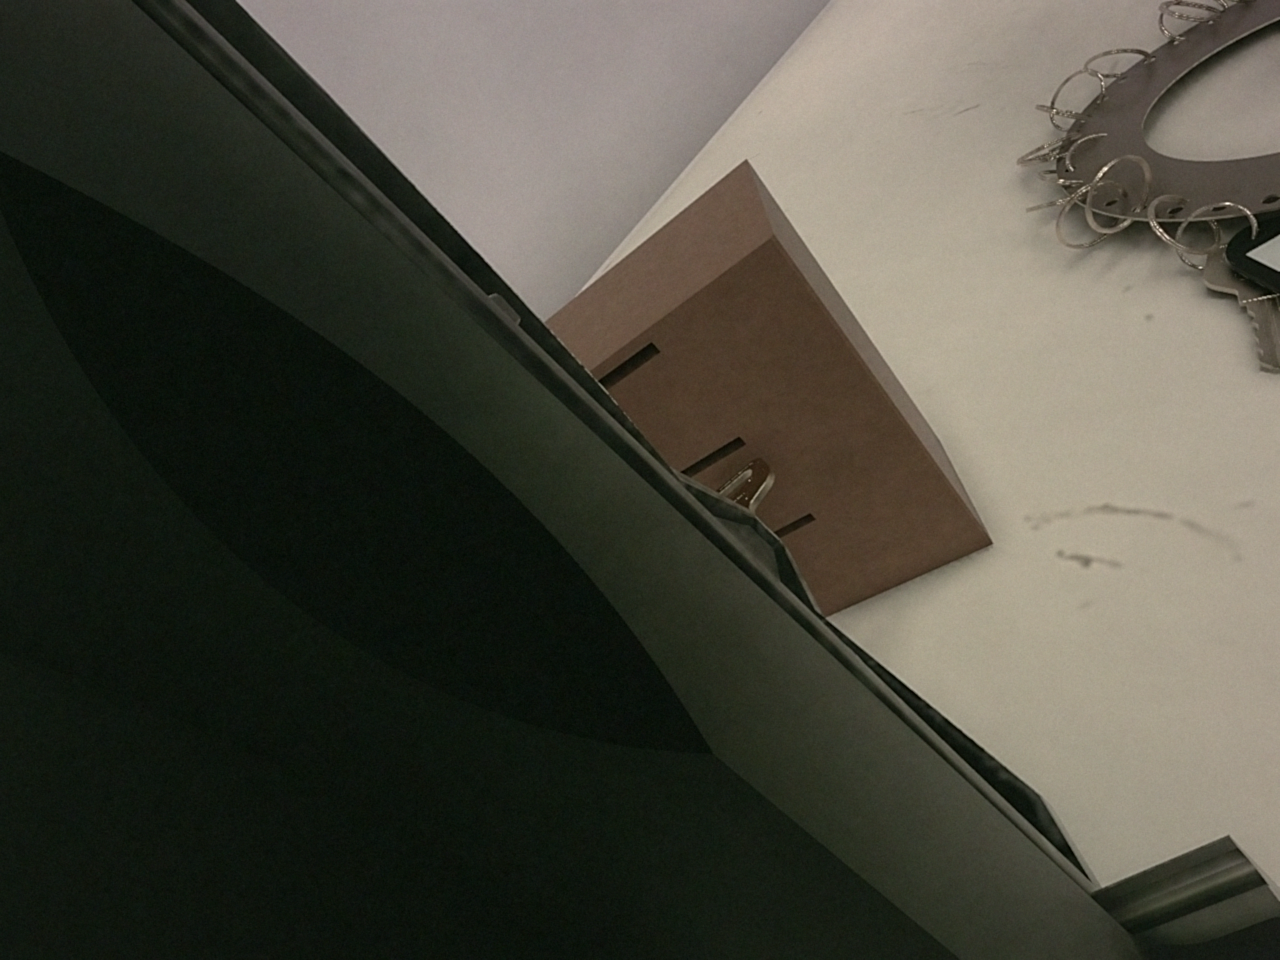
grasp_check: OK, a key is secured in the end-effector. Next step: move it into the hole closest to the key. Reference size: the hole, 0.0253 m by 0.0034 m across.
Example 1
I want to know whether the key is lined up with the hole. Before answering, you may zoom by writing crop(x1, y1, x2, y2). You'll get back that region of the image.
crop(620, 310, 840, 530)
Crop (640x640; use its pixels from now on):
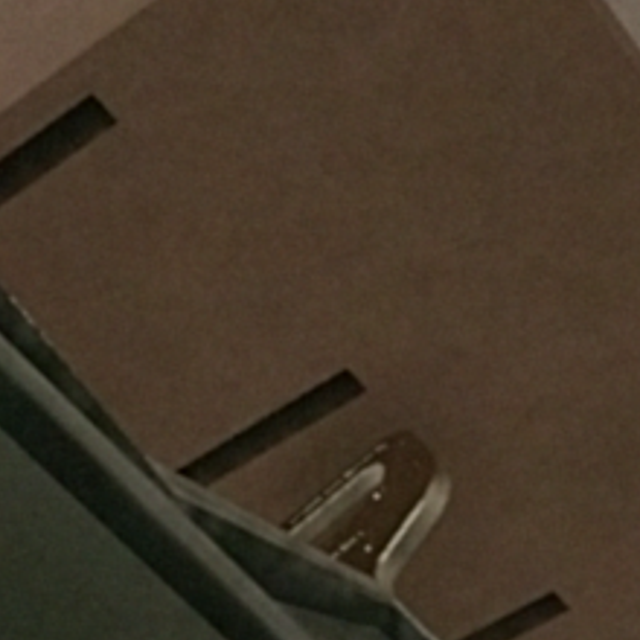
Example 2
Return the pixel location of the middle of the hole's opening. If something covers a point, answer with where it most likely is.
[239, 449]
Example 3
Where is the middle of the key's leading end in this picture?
[325, 499]
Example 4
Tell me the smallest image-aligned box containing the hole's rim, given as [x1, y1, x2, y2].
[117, 367, 368, 527]
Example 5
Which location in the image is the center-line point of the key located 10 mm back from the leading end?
[328, 552]
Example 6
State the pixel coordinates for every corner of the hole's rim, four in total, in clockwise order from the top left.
[117, 506], [346, 367], [368, 390], [140, 527]
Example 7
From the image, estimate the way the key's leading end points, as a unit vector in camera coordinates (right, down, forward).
[0.10, -0.43, 0.90]
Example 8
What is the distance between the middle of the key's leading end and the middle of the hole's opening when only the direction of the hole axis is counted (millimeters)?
9.2 mm
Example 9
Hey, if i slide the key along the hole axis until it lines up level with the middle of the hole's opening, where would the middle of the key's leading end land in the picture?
[315, 429]
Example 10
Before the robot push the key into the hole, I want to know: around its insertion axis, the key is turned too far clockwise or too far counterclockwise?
Too far counterclockwise
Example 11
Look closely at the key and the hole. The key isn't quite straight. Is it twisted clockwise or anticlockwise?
anticlockwise
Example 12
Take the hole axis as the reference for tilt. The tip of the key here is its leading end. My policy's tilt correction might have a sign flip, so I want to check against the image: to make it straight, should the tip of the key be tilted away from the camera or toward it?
The tip should be tilted toward the camera.
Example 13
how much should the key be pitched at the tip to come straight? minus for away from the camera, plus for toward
+16.9°
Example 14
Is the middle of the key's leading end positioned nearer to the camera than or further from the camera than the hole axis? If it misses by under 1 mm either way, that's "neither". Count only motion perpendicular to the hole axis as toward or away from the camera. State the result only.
Nearer
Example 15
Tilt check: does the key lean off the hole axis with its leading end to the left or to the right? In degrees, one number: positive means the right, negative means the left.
2.6
